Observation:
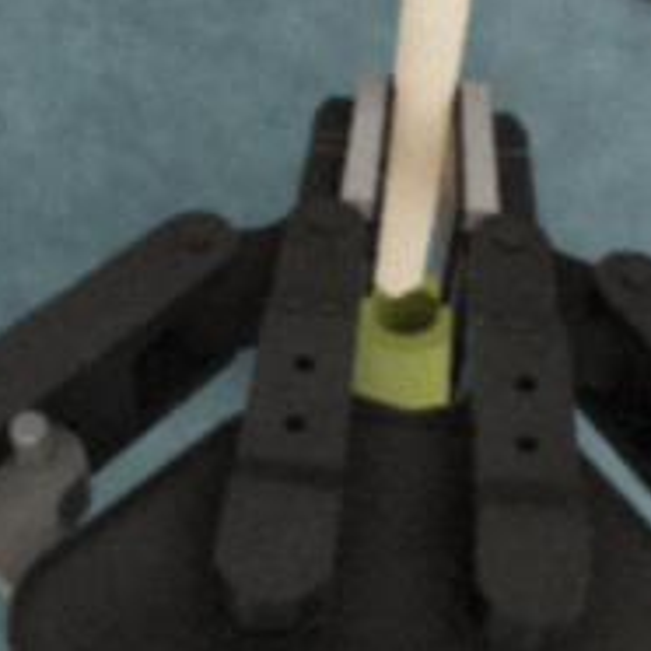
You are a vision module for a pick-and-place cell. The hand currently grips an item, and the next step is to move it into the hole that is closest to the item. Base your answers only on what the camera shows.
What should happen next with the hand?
Swing the item's rear end 4 deg left and 7 deg away from the camera, pivoting on its leading end. Move the item 2.9 mm right and 3.3 mm away from the camera. Then push it straight in.
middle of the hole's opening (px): (406, 310)
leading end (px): (394, 291)
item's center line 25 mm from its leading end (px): (405, 218)
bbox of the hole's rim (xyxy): [372, 286, 440, 335]
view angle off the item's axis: 37 deg
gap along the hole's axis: 9.8 mm
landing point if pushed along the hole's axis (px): (393, 320)
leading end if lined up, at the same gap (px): (407, 281)
